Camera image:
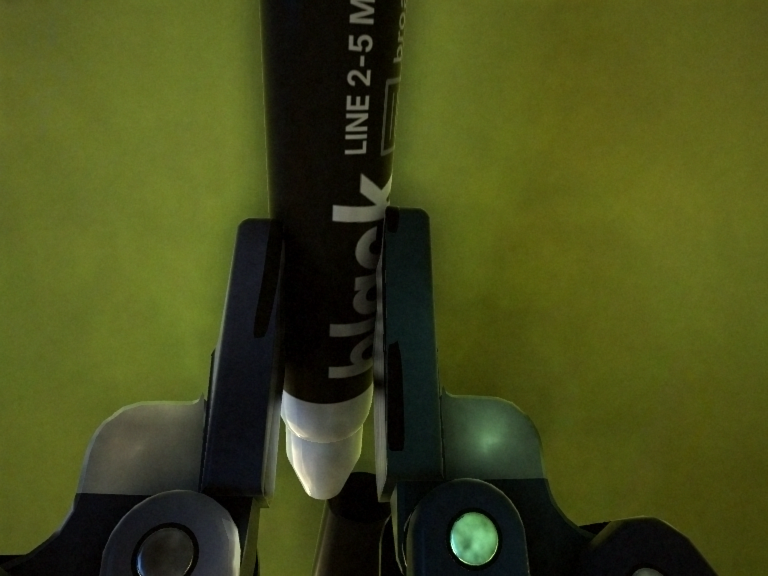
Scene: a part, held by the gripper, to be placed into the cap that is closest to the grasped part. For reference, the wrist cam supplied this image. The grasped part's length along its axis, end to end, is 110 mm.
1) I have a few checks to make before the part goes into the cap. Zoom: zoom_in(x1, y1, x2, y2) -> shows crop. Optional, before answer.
zoom_in(170, 186, 560, 576)
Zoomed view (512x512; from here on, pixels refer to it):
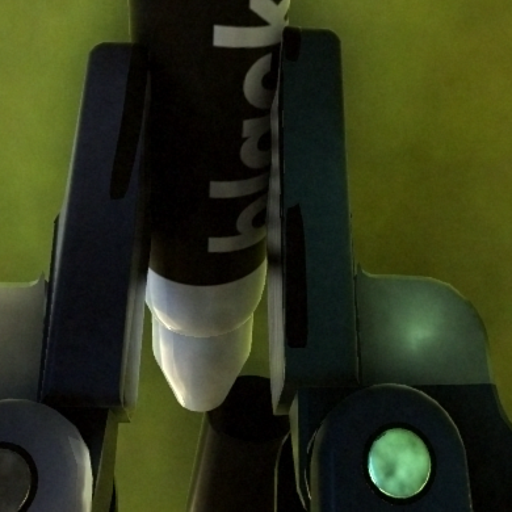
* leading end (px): [201, 390]
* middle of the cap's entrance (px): [252, 408]
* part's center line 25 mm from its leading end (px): [204, 263]
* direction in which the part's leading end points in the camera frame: [-0.07, 0.87, 0.48]
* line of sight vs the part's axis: 41°
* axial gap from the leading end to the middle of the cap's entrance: 0.005 m
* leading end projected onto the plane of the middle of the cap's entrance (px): [199, 416]
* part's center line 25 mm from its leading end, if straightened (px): [214, 249]
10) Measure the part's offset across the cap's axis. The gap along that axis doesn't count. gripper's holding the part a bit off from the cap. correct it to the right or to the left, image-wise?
to the right
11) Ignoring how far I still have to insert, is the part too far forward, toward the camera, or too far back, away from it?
It's too far forward.
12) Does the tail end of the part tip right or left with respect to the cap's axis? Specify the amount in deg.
2° left
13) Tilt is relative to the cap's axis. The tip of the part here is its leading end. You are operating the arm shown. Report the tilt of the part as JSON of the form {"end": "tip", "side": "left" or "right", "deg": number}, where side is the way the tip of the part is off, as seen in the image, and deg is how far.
{"end": "tip", "side": "right", "deg": 2}
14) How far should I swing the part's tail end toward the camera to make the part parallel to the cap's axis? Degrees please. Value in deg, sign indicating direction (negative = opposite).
-8
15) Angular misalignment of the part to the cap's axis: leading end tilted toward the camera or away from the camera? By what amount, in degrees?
8° away
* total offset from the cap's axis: 0.009 m
